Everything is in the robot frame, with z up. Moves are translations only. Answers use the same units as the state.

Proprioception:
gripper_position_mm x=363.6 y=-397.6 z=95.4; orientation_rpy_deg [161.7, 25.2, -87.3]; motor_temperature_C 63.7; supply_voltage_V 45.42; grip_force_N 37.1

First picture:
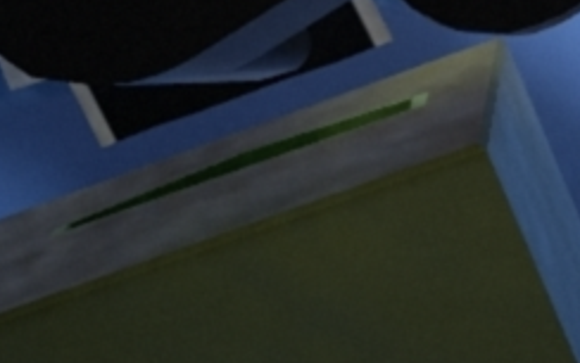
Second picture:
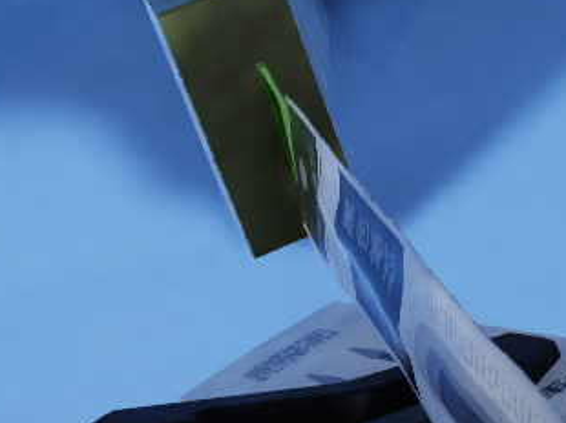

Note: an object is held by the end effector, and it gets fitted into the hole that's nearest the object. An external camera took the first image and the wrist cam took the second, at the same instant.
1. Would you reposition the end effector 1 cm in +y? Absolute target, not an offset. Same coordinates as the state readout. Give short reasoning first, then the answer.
Now at x=363.6 y=-397.6 z=95.4
Move by x=0.0 y=10.0 z=0.0
x: 363.6 + 0.0 = 363.6
y: -397.6 + 10.0 = -387.6
z: 95.4 + 0.0 = 95.4
=> x=363.6 y=-387.6 z=95.4
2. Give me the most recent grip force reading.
37.1 N
